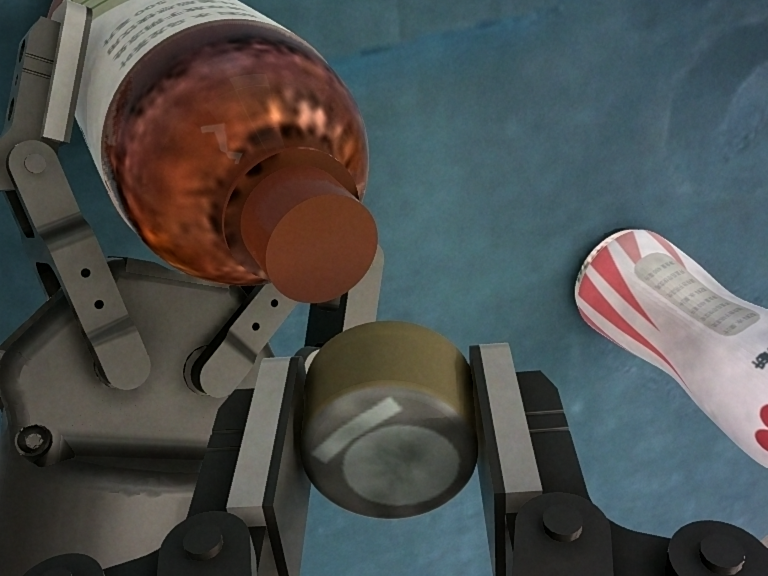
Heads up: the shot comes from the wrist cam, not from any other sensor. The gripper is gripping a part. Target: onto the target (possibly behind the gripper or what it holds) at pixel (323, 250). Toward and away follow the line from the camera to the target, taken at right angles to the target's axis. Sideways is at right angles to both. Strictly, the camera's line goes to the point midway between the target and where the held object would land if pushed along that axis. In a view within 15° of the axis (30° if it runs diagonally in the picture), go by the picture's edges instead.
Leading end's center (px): (389, 391)
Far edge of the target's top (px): (353, 287)
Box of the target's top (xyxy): [265, 194, 377, 303]
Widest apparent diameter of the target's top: 120 px
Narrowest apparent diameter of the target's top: 99 px
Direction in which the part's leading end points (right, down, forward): [0.02, -0.50, 0.86]
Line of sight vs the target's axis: 35°
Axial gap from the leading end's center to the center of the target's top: 34.2 mm
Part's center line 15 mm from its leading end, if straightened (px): (429, 442)
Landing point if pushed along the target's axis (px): (318, 300)
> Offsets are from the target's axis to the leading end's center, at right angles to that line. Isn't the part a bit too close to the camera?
No
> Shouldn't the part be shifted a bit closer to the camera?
Yes
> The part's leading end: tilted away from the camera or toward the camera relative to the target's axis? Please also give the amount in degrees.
Away, 16°
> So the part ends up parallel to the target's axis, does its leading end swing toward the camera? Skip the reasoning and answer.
Yes
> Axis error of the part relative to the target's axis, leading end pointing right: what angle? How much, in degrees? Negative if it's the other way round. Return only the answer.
22
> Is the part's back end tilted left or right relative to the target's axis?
Left
